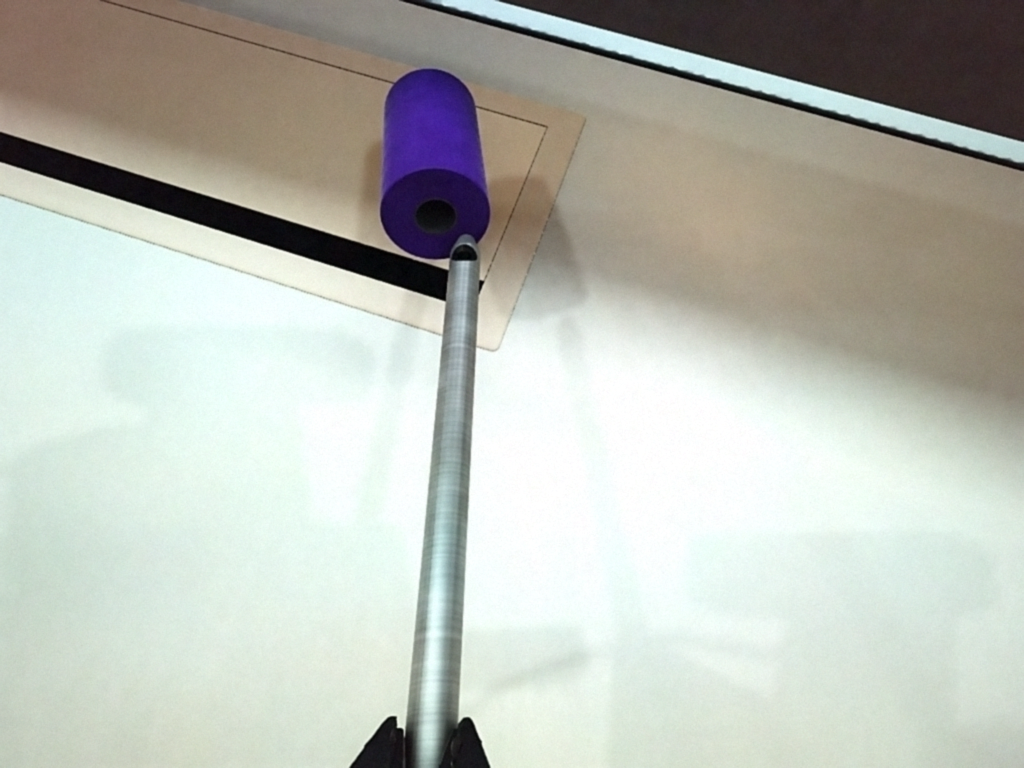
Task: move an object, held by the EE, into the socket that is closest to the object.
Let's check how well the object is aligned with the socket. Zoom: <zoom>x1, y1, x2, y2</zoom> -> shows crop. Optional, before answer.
<zoom>370, 170, 540, 340</zoom>
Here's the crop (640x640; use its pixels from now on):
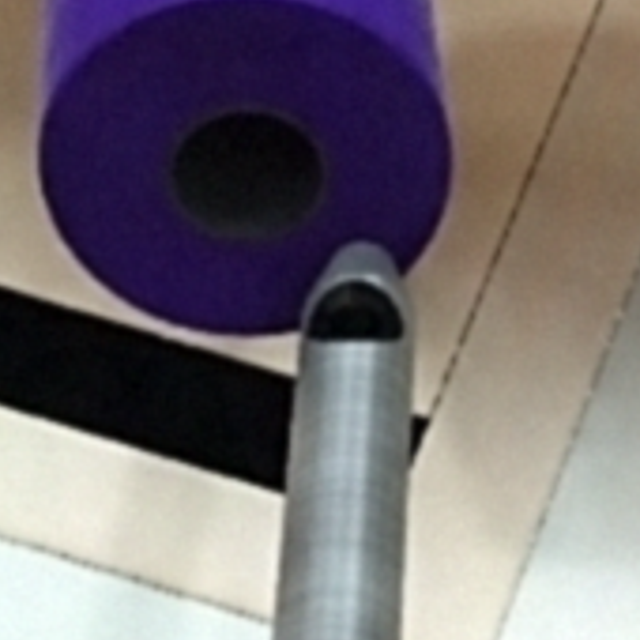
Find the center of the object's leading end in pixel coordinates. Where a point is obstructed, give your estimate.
[363, 265]
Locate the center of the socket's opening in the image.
[248, 176]
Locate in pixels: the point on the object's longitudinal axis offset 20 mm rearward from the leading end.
[349, 454]
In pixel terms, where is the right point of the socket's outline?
[322, 171]
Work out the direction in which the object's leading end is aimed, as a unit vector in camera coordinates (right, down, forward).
[0.00, -0.76, 0.65]
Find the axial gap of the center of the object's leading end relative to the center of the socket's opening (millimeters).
5.4
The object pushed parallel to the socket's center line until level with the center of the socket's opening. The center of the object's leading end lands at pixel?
[358, 219]
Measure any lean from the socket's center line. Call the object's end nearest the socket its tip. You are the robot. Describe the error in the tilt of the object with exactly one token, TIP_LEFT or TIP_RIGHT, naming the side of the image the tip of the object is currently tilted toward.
TIP_RIGHT
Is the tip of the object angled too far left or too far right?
Too far right
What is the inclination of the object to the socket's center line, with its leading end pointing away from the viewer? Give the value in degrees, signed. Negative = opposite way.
-0.5
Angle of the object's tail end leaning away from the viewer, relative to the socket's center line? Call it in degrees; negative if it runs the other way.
0.5
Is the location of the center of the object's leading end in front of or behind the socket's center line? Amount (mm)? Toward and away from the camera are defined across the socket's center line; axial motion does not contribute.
4.3 mm behind
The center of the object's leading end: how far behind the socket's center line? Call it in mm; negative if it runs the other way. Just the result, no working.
4.3
